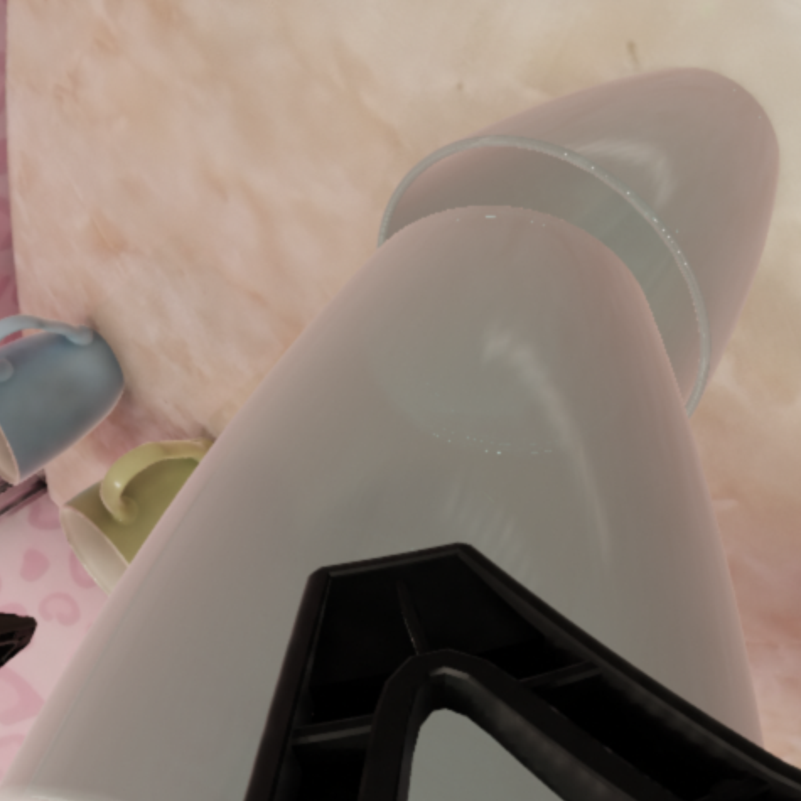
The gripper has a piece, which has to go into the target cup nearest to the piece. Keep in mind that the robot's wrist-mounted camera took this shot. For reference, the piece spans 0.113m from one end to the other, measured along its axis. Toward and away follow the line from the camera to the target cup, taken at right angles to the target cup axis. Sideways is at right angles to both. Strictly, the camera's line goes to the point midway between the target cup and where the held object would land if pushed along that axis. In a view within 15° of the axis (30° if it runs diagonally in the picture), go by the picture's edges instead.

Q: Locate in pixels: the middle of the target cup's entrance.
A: (526,318)
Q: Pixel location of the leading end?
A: (501,336)
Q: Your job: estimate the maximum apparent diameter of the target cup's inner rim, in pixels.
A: 355 px
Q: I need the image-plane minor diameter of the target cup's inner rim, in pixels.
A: 270 px
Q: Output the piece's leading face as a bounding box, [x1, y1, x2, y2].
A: [353, 202, 654, 445]
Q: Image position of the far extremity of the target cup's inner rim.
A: (440,398)
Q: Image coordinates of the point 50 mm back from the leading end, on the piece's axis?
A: (460,537)
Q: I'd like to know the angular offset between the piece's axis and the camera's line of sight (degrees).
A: 37°
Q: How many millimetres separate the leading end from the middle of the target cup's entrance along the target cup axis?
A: 16.6 mm
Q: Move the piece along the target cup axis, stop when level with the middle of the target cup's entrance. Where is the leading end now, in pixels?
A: (541,298)
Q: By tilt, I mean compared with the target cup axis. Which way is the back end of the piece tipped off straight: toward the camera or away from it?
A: The back end is tipped toward the camera.
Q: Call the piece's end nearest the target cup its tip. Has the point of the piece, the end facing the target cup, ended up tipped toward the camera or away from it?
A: Away from it
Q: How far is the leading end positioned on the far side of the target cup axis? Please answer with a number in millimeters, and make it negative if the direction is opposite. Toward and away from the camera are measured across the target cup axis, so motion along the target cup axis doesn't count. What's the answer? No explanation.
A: -6.9
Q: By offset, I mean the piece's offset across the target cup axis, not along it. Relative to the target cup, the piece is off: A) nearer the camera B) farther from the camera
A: A
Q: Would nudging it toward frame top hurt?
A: Yes
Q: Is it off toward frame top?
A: Yes
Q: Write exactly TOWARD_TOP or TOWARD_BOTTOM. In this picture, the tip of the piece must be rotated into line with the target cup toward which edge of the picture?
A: TOWARD_BOTTOM
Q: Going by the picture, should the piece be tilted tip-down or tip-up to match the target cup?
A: tip-down
